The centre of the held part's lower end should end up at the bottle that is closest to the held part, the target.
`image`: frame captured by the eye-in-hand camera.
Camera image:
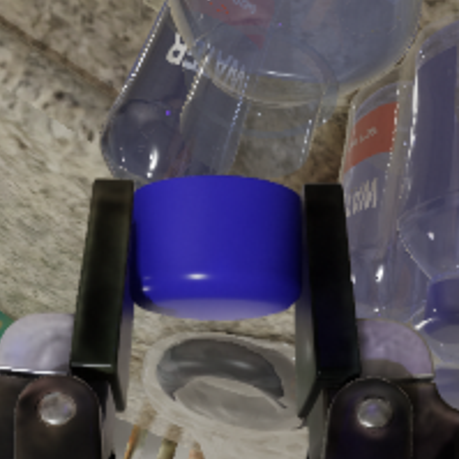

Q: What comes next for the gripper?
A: Tilt the held part's tail end 16° left and 13° to the near side, pivoting on its leading end. Shift the held part 1 mm right and 4 mm to the near side. Then push it straight on.
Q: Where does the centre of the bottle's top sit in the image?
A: (241, 139)
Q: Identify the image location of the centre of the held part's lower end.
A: (215, 203)
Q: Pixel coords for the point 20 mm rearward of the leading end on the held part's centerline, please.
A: (213, 310)
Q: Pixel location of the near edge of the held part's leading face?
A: (231, 174)
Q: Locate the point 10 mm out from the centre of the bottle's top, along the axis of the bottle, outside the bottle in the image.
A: (228, 181)
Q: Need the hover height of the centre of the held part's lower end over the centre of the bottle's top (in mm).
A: 13 mm
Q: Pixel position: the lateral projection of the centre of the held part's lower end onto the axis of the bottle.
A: (224, 193)
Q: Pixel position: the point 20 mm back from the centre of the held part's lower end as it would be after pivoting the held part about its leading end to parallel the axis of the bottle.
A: (182, 297)
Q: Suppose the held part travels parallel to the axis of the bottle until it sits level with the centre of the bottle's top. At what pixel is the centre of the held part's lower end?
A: (233, 150)
